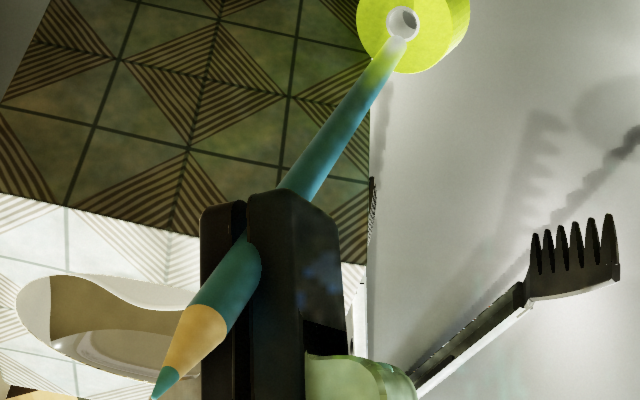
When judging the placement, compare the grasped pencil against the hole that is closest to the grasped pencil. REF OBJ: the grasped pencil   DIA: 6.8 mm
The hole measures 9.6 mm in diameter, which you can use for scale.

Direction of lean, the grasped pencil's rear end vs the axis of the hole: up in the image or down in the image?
Up
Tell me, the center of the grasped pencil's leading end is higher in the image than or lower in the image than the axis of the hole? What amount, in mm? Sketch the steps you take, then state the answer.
Leading end at (396, 45), hole at (402, 24)
Gap along the axis ≈ 5.2 mm
Pushed straight in, it lands at (402, 40)
Its miss has a component of 16.6 px down in the image
Scale that way ≈ 3.07 px/mm
Offset = 16.6 / 3.07 = 5.4 mm
=> Lower, 5.4 mm
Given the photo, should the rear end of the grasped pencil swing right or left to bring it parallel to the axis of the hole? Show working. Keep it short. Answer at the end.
Leading end at (396, 45)
50 mm back along its center line: (364, 91)
If it were straight, that would be at (326, 95)
The difference has a component of 36.4 px right
At about 3.5 px/mm, that's 36.4 / 3.5 = 10.4 mm
Its rear end leans asin(10.4 / 50) = 12° that way, so its leading end points left
=> Left
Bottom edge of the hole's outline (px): (401, 38)
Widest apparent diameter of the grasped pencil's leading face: 21 px
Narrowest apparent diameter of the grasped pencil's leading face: 21 px
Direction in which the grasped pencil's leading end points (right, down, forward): [0.26, -0.42, 0.87]
